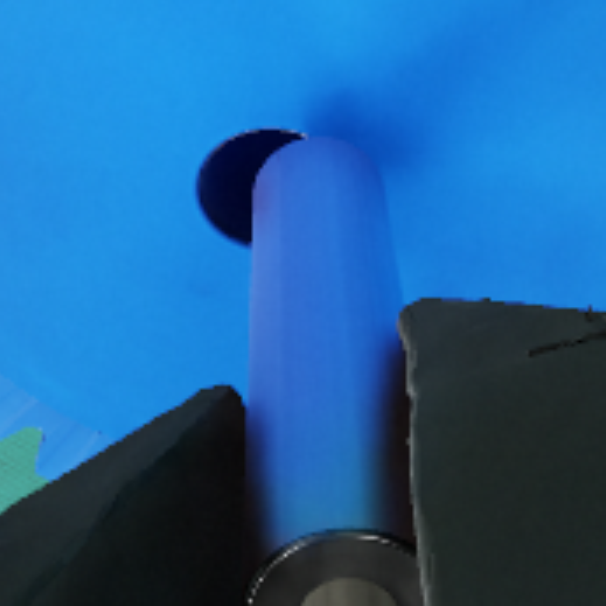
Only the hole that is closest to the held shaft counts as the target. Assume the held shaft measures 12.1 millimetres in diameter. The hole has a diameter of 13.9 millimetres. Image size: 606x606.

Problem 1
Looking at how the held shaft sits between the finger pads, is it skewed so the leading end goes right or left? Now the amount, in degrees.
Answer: 0 degrees
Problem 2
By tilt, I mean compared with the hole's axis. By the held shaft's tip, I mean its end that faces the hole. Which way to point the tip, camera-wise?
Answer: Toward the camera.
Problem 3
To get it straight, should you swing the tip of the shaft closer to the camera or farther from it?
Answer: closer
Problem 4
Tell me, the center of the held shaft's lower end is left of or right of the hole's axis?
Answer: Right
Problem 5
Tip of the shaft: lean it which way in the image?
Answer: Right
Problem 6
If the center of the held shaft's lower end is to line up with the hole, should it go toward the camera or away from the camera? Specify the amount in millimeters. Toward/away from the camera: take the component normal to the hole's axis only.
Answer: Away, 4.3 mm
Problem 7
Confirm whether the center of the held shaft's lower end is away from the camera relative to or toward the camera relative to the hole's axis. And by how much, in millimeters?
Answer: Toward, 4.3 mm
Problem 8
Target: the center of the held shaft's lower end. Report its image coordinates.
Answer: (319, 195)
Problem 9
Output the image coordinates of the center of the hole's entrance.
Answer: (272, 192)
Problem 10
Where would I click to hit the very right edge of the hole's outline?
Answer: (344, 194)
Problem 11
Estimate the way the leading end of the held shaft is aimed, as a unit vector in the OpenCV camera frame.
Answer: [0.01, -0.32, 0.95]
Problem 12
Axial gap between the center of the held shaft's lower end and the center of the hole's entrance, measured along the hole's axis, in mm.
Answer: 5.9 mm
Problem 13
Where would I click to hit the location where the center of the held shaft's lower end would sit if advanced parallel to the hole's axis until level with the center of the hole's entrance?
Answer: (319, 157)
